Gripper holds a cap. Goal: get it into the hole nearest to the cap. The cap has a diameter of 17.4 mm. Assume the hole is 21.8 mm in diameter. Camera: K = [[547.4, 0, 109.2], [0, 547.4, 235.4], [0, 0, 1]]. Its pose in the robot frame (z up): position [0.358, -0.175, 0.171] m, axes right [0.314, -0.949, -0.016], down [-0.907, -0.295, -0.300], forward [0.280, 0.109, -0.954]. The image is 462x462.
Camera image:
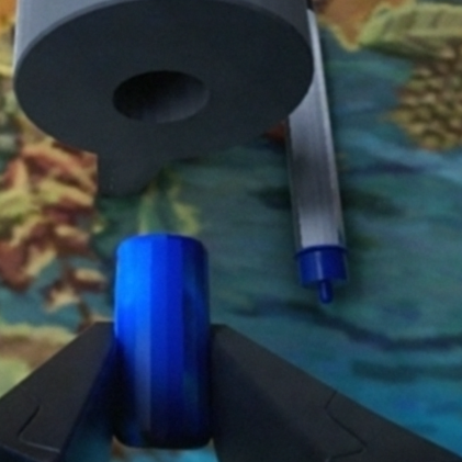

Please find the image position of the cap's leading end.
x=162, y=248

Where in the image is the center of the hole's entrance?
x=160, y=98

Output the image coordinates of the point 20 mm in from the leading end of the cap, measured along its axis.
x=162, y=352

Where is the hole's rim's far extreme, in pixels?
x=160, y=122

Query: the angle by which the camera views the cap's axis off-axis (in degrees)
72

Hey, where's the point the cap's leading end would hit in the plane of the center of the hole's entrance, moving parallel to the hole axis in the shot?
x=157, y=80

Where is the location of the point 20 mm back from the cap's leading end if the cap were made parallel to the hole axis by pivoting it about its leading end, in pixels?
x=165, y=353

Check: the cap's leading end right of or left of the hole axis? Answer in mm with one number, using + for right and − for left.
0

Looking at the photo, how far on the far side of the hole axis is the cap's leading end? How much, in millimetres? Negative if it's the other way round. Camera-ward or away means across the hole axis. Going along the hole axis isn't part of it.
-8

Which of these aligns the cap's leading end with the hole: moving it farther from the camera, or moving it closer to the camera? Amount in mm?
8 mm farther

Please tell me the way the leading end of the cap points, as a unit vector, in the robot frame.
[0.96, 0.29, -0.03]

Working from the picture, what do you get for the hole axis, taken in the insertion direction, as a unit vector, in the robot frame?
[0.95, 0.31, 0.00]

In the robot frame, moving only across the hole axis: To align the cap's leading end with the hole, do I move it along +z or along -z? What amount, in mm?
8 mm -z

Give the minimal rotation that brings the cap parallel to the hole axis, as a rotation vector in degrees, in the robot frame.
[1, -2, 2]

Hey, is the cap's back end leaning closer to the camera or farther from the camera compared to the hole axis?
Closer

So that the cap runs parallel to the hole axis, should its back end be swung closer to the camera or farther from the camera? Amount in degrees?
2° farther
